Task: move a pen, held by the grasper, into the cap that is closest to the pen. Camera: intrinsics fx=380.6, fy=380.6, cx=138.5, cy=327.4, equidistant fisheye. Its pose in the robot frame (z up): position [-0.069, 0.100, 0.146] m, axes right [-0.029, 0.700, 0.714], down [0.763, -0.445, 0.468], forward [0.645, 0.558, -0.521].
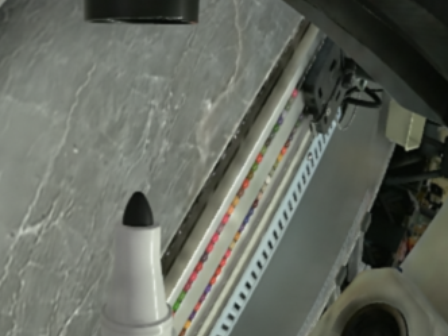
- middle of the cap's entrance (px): [140, 21]
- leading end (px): [138, 191]
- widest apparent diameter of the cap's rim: 100 px
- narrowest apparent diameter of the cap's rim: 5 px
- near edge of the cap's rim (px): [140, 18]
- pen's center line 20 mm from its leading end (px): [136, 313]
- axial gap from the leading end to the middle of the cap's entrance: 24 mm
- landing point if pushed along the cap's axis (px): [141, 21]
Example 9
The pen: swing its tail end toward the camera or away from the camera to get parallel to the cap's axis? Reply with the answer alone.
away
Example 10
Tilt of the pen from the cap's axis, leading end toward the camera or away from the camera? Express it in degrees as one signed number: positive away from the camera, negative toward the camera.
+13
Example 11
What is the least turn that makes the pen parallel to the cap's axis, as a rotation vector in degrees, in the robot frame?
[0, 9, 9]
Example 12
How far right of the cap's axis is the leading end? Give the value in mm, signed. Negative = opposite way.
0
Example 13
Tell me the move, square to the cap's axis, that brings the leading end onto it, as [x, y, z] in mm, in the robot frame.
[0.0, 0.0, 0.0]
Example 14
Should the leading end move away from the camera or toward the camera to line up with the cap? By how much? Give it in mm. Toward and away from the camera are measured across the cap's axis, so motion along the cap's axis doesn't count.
Hard to tell from this view: probably between 5 mm toward and 9 mm away. A closer look or another angle would help.
